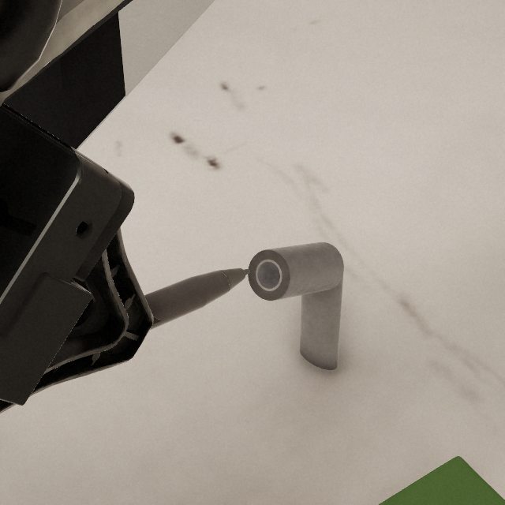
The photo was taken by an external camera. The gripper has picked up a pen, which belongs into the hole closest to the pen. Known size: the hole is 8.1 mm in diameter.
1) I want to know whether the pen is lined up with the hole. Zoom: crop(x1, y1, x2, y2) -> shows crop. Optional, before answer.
crop(190, 230, 330, 370)
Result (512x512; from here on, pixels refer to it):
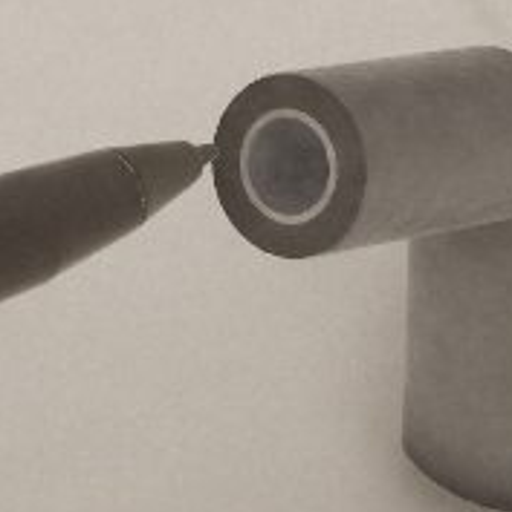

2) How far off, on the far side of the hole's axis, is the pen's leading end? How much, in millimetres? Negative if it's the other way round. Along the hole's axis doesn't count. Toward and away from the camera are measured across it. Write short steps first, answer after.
Leading end at (217, 148), hole at (288, 166)
Gap along the axis ≈ 11.8 mm
Pushed straight in, it lands at (299, 135)
Its miss has a component of 15.9 px nearer to the camera
Scale that way ≈ 10.1 px/mm
Offset = 15.9 / 10.1 = 1.6 mm
Answer: -1.6

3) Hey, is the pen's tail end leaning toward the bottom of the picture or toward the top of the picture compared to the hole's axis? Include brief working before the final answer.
Leading end at (217, 148)
10 mm back along its center line: (129, 184)
If it were straight, that would be at (143, 160)
The difference has a component of 22.0 px toward the bottom of the picture
At about 12.79 px/mm, that's 22.0 / 12.79 = 1.7 mm
Its tail end leans asin(1.7 / 10) = 10° that way, so its leading end points toward the top of the picture
Answer: down

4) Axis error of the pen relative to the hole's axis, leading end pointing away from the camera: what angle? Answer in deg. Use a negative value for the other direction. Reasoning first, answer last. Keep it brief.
Leading end at (217, 148)
10 mm back along its center line: (129, 184)
If it were straight, that would be at (143, 160)
The difference has a component of 20.7 px further from the camera
At about 10.36 px/mm, that's 20.7 / 10.36 = 2.0 mm
Its tail end leans asin(2.0 / 10) = 12° that way, so its leading end points nearer to the camera
Answer: -12

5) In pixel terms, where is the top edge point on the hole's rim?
(280, 117)

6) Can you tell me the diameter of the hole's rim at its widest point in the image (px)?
98 px

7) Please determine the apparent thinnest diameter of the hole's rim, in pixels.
81 px

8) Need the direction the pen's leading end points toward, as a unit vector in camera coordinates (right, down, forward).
[0.68, -0.27, 0.68]

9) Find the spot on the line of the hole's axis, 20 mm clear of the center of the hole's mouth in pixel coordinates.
(145, 190)
